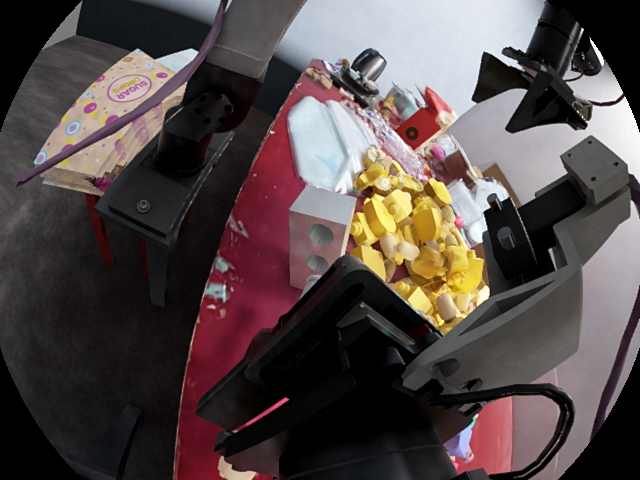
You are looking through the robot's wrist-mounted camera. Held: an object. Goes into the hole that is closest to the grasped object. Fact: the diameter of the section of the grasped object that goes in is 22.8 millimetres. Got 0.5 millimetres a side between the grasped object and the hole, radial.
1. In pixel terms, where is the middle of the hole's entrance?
[317, 263]

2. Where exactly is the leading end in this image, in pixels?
[319, 282]

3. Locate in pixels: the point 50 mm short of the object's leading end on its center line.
[299, 330]

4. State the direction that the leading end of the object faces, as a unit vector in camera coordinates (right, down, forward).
[0.31, -0.63, 0.71]

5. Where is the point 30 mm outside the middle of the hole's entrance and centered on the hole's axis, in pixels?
[307, 286]

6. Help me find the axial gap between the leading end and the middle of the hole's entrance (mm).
25.6 mm

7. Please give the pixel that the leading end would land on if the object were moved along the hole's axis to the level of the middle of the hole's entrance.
[328, 262]

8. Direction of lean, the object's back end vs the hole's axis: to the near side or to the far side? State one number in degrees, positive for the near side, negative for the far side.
0

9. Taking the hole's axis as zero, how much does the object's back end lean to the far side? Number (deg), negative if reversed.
0

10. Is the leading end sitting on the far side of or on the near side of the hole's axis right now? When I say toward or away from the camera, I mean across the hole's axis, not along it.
near side

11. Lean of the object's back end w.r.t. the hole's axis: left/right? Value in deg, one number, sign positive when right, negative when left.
-1

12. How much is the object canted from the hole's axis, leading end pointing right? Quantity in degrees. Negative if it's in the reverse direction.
1
